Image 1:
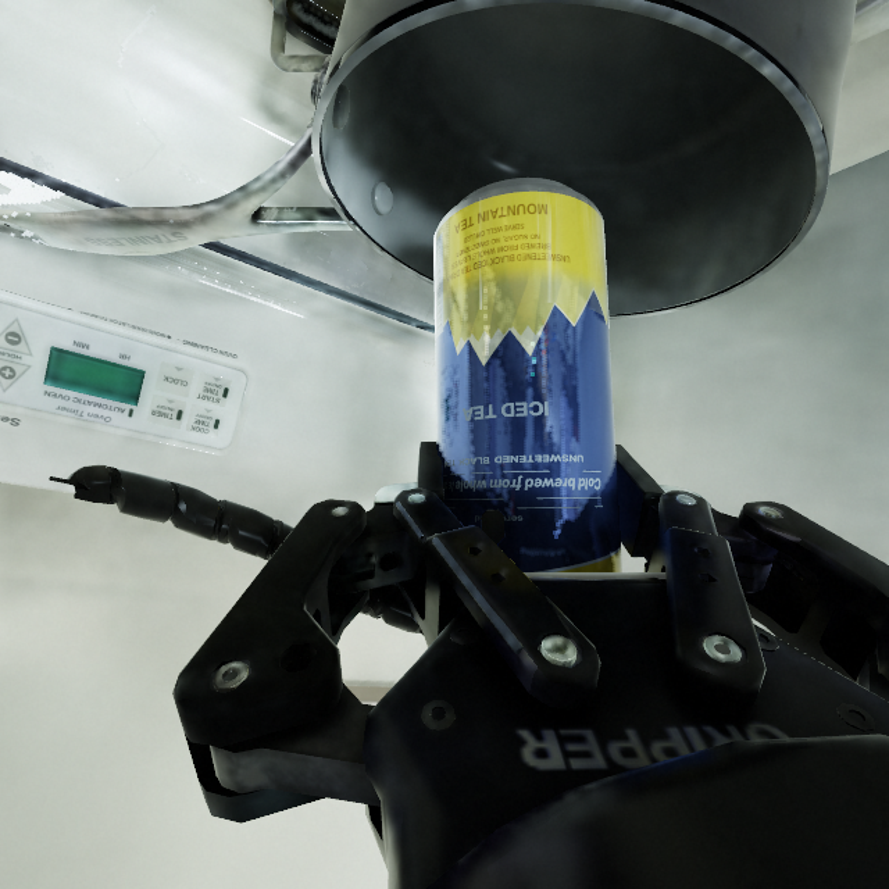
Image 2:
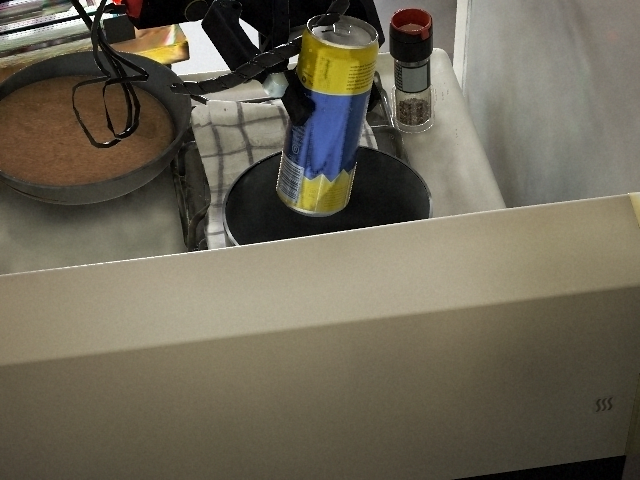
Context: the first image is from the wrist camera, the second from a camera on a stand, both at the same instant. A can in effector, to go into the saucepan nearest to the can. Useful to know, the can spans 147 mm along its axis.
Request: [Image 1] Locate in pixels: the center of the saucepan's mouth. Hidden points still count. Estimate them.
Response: [542, 224]
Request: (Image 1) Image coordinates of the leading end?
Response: [515, 221]
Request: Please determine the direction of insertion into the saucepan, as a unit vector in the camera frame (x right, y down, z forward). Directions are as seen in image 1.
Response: [0.22, -0.97, 0.09]
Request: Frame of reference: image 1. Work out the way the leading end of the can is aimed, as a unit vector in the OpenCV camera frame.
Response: [-0.01, -0.99, 0.11]
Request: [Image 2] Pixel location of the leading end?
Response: [311, 201]
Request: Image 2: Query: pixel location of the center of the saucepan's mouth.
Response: [327, 206]
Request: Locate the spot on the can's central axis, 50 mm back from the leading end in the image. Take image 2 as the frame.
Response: [321, 145]
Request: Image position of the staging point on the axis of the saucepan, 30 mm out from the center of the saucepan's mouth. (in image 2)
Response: [326, 176]
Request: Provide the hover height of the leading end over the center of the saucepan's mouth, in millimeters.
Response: 5.4 mm
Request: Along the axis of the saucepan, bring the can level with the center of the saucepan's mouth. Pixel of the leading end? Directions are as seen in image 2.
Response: [311, 206]
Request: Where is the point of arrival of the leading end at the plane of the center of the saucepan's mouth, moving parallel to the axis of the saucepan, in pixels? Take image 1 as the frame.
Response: [519, 206]
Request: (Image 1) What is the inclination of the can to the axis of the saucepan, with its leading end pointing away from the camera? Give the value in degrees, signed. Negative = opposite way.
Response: +1
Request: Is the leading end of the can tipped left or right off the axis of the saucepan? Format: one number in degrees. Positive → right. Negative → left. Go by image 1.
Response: -13
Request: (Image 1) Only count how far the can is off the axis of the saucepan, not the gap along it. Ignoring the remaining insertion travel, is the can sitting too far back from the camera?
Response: No.
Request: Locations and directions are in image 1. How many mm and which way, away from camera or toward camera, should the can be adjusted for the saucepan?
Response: 8.0 mm away from the camera.
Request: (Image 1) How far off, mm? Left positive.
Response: 9.3 mm
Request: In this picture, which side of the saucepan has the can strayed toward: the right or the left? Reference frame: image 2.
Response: It has strayed toward the left.
